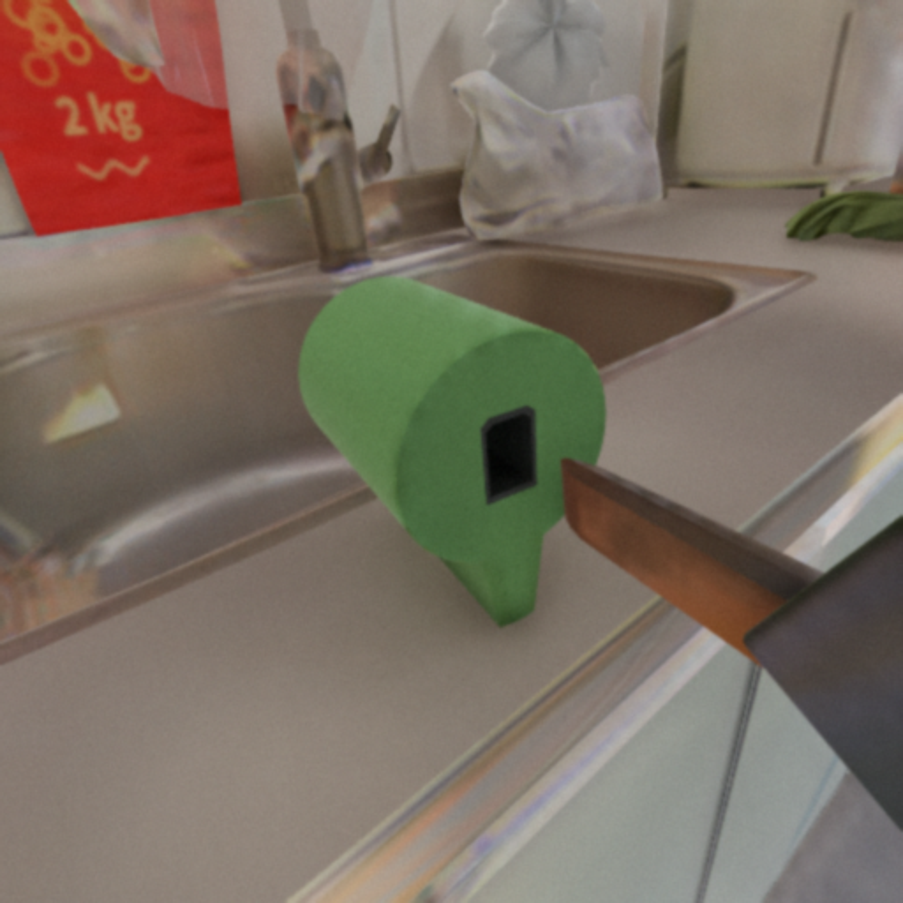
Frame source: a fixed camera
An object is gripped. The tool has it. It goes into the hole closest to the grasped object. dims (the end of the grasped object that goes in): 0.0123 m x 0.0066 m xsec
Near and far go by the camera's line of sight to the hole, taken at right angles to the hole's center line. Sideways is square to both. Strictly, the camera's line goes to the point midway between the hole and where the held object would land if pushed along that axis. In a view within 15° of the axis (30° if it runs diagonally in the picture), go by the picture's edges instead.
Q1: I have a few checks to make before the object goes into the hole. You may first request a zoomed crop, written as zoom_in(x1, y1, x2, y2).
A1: zoom_in(390, 270, 810, 690)
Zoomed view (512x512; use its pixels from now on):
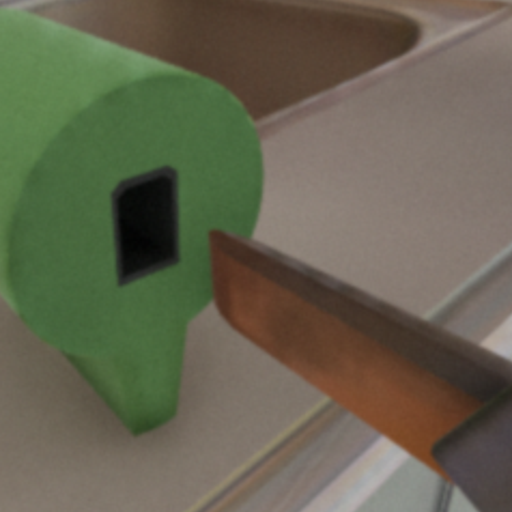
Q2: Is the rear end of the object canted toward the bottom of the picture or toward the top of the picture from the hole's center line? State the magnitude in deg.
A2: up, 3°
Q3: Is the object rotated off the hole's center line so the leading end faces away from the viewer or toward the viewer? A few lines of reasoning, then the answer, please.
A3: If it were straight, the object would be seen about 49° from end-on
It's seen about 44° from end-on
Its rear end leans 49 - 44 = 5° toward the viewer, so its leading end points away from the viewer
=> away
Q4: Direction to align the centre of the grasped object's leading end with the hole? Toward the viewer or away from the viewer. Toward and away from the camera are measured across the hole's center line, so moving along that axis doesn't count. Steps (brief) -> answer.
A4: Leading end at [210, 263], hole at [147, 225]
Gap along the axis ≈ 18.3 mm
Pushed straight in, it lands at [140, 214]
Its miss has a component of 12.0 px toward the viewer
Scale that way ≈ 4.42 px/mm
Offset = 12.0 / 4.42 = 2.7 mm
=> away
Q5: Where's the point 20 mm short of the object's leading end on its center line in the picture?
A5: [312, 322]
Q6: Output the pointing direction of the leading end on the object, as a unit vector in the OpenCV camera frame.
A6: [-0.46, -0.31, 0.83]
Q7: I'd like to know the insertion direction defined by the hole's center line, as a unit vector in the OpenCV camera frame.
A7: [-0.48, -0.39, 0.78]
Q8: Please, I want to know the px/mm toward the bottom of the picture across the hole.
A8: 6.0
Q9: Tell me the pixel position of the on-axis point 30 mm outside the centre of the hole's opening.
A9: [272, 314]
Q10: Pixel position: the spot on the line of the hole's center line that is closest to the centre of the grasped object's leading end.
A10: [217, 275]
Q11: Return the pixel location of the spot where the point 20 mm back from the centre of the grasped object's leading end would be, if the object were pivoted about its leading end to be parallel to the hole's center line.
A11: [313, 335]
